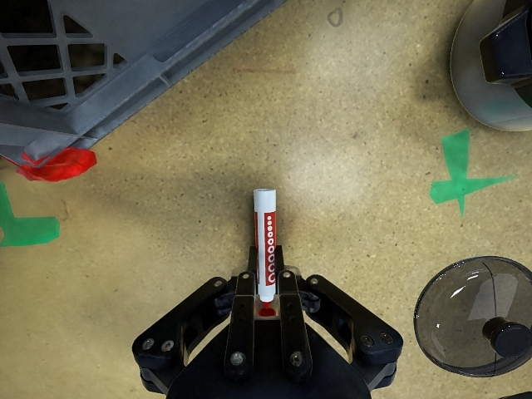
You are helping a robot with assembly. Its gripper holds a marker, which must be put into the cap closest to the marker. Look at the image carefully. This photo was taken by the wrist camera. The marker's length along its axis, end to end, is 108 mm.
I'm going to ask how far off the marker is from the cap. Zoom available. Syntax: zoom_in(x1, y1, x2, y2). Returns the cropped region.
zoom_in(210, 250, 310, 350)
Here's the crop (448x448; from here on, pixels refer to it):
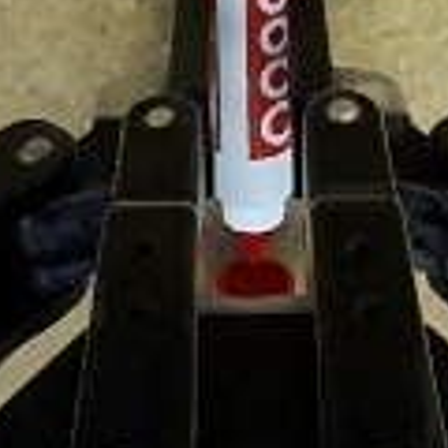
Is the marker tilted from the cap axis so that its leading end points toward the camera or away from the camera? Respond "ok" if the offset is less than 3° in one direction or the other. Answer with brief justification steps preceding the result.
Leading end at (254, 258)
50 mm back along its center line: (249, 24)
If it were straight, that would be at (247, 23)
The difference has a component of 0.8 px toward the camera
At about 2.1 px/mm, that's 0.8 / 2.1 = 0.4 mm
Its back end leans asin(0.4 / 50) = 0° that way
Final answer: ok
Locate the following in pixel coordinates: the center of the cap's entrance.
(254, 280)
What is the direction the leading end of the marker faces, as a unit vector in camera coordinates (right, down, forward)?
[0.02, 0.99, 0.16]
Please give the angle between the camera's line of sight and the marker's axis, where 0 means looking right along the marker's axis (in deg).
54
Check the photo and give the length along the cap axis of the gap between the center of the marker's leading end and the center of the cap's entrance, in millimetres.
6.1
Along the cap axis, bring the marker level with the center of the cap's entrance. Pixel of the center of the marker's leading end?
(255, 286)
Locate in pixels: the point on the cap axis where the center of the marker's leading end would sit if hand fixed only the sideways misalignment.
(254, 253)
